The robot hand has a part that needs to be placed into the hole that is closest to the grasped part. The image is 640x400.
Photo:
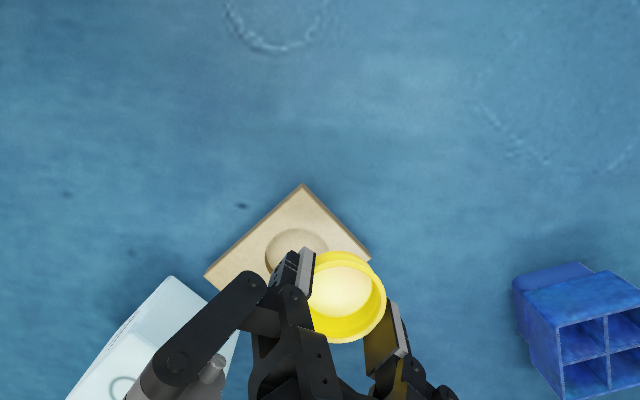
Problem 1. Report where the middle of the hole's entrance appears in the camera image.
(297, 258)
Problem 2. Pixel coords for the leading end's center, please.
(336, 284)
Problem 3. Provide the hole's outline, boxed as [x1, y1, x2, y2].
[264, 228, 330, 287]
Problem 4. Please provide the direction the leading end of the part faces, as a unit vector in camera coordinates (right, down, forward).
[-0.02, -0.30, 0.95]
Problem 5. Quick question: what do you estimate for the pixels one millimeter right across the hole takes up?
1.4
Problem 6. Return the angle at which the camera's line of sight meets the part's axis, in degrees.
30
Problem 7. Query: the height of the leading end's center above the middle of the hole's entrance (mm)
62.6
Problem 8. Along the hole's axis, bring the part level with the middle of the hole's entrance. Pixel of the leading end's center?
(331, 239)
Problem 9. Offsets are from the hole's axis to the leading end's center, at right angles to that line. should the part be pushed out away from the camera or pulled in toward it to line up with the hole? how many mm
pushed out away from the camera, 14.8 mm
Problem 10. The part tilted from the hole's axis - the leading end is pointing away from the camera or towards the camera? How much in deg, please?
0°
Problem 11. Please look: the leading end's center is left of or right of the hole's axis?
Right
